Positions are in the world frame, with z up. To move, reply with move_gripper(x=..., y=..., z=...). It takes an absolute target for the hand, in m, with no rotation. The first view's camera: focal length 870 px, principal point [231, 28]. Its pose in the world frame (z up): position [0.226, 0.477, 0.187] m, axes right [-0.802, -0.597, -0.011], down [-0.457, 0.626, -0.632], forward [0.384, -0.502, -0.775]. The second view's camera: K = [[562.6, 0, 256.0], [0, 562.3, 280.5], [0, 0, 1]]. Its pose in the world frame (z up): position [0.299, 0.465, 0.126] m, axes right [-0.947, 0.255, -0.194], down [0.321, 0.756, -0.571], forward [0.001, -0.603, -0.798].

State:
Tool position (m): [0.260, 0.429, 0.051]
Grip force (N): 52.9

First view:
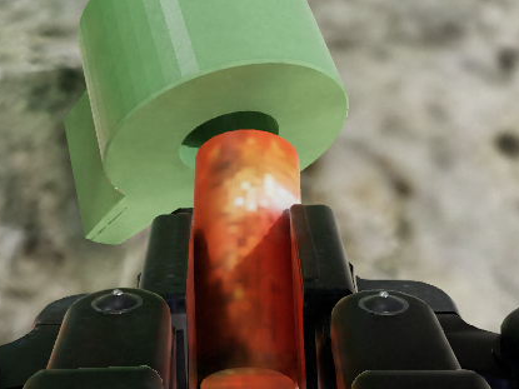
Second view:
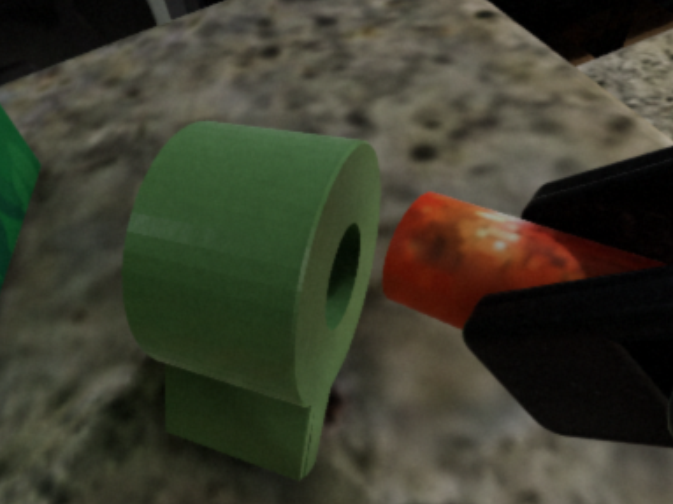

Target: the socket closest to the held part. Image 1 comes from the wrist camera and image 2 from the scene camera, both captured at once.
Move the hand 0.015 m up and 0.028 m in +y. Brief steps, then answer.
Now at [0.260, 0.429, 0.051]
Move by [0.000, 0.028, 0.015]
x: 0.260 + 0.000 = 0.260
y: 0.429 + 0.028 = 0.457
z: 0.051 + 0.015 = 0.066
Final answer: move_gripper(x=0.260, y=0.457, z=0.066)

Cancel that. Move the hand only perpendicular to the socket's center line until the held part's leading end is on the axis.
move_gripper(x=0.260, y=0.429, z=0.038)
